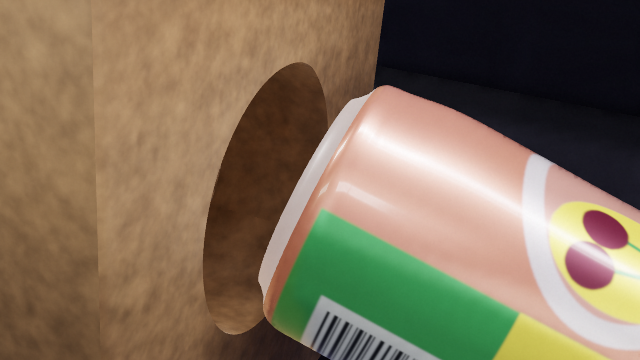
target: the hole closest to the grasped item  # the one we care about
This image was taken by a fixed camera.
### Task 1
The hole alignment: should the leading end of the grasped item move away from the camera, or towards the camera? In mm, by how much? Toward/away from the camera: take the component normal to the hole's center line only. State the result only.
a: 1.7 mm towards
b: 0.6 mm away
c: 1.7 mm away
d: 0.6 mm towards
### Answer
c
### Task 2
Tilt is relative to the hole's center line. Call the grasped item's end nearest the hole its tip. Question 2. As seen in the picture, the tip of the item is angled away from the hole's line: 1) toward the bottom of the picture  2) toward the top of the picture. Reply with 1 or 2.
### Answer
2
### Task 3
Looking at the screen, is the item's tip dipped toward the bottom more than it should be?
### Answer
No
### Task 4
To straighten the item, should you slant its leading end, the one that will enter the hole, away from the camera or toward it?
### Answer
away
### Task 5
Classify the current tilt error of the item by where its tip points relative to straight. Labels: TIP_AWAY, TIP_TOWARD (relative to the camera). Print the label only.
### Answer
TIP_TOWARD
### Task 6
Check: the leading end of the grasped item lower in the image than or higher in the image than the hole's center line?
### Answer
Higher
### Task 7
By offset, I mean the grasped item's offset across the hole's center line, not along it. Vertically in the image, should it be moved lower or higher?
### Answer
Lower
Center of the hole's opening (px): [275, 199]
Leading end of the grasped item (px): [308, 190]
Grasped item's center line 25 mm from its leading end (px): [397, 237]
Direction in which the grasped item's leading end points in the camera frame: [-0.88, -0.46, 0.11]
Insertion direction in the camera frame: [-0.92, -0.23, 0.32]
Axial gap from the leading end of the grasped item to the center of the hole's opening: 8.7 mm
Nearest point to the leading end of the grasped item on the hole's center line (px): [306, 207]
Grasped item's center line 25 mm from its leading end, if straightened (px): [404, 214]
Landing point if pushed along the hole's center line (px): [276, 182]
